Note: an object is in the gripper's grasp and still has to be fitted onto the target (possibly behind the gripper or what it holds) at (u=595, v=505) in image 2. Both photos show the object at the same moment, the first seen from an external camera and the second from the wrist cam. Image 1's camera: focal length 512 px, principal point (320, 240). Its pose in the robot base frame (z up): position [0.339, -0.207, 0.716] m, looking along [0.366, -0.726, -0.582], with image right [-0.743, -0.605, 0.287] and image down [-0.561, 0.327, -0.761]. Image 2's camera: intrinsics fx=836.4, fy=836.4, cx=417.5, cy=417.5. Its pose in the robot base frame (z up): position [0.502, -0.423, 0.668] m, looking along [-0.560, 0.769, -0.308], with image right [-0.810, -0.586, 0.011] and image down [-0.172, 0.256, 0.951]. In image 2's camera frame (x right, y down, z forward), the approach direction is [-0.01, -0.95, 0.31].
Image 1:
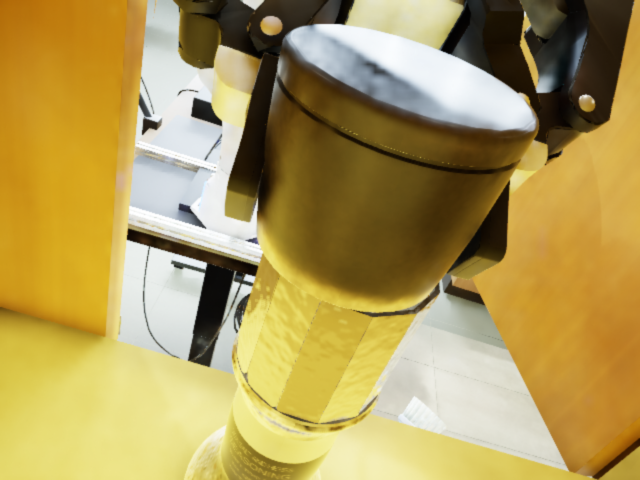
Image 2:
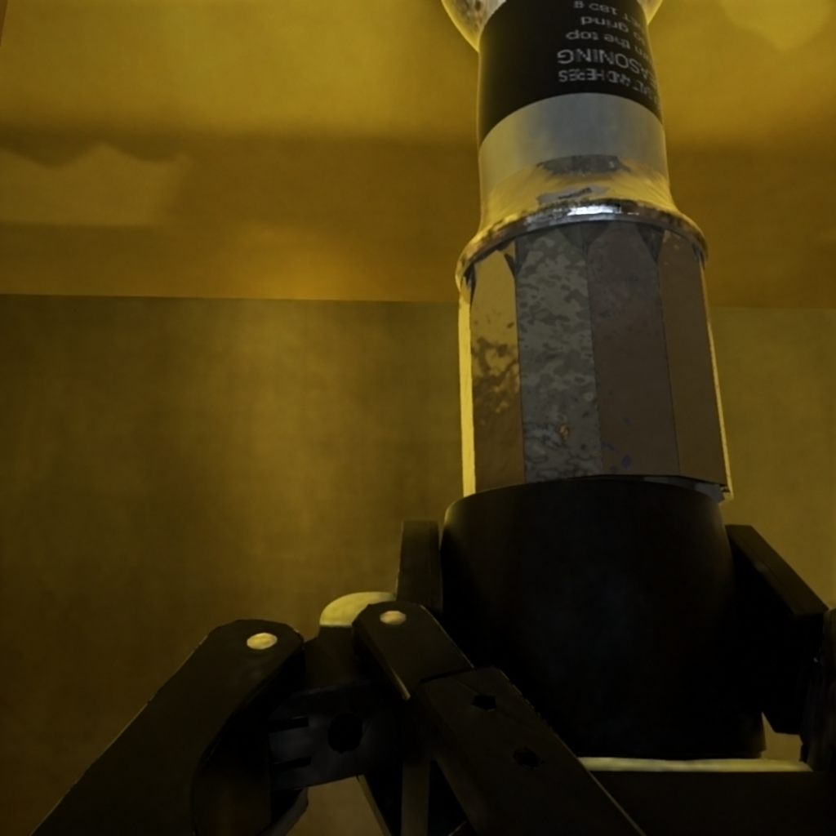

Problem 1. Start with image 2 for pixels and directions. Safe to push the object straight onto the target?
Not yet. Shift the object 3.2 mm right. Then slide it straight on.
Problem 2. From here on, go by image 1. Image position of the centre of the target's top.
(357, 249)
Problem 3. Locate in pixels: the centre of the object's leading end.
(347, 246)
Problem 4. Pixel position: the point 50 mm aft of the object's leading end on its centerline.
(415, 71)
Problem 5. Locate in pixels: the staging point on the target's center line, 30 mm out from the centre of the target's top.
(397, 157)
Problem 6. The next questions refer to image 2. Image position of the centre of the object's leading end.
(578, 510)
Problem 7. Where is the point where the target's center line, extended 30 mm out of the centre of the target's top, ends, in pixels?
(607, 669)
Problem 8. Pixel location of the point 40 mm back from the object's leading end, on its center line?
(589, 732)
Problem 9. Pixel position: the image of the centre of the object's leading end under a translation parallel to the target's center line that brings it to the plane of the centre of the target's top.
(578, 506)
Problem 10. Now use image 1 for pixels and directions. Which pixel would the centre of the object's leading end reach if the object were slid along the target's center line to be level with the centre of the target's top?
(346, 248)
